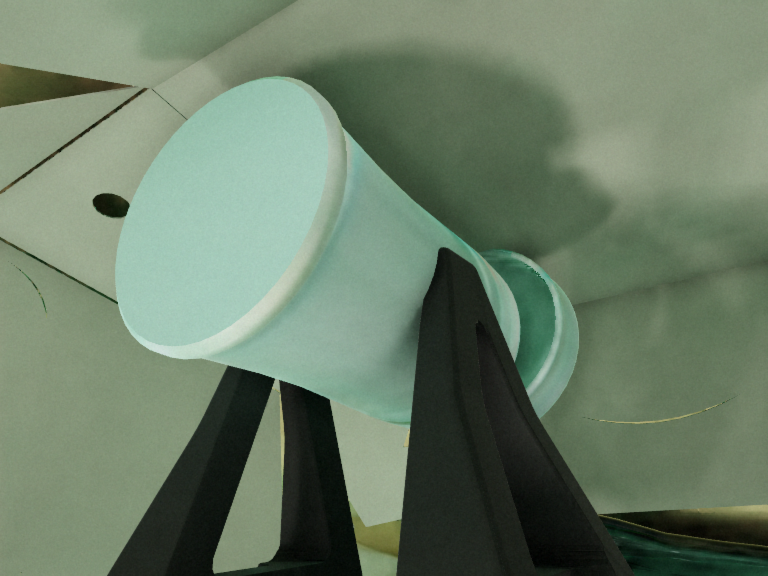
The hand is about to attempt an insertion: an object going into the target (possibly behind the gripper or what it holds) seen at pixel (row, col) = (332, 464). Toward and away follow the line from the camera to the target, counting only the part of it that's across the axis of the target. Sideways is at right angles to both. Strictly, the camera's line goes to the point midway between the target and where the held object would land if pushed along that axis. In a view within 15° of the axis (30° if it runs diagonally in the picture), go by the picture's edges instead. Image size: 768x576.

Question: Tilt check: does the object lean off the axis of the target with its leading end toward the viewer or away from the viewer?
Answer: away
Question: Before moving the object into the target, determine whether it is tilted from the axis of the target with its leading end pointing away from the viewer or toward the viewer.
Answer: away
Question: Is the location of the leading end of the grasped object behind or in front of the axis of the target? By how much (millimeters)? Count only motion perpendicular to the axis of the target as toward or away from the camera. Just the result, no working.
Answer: behind, 3 mm
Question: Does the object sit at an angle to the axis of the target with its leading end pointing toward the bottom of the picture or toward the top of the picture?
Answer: up
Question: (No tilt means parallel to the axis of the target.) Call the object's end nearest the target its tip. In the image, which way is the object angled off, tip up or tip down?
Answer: Tip up
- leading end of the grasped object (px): (433, 339)
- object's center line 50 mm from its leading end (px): (311, 265)
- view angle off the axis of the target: 38°
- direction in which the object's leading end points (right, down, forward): [0.54, 0.35, 0.77]
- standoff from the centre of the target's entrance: 4 mm
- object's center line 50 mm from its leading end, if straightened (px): (313, 234)
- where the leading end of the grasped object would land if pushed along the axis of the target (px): (440, 344)
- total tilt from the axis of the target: 8°
